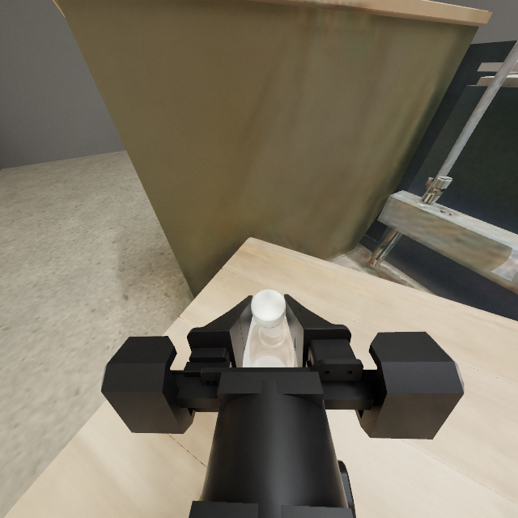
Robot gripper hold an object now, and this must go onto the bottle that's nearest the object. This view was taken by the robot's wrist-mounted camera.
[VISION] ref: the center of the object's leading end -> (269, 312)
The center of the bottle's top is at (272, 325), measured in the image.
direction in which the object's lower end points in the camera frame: [0.08, 0.64, 0.76]
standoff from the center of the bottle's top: 12.8 mm
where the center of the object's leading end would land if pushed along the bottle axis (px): (268, 319)
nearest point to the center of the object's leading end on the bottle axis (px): (272, 319)
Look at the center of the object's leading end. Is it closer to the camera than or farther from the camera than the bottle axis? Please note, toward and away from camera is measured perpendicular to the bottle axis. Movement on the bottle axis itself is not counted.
farther
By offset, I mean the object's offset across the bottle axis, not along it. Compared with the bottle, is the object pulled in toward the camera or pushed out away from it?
Pushed out
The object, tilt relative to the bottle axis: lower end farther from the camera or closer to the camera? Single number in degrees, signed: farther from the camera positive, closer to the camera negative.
5.5
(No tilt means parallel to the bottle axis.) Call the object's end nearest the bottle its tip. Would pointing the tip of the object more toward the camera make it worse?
No
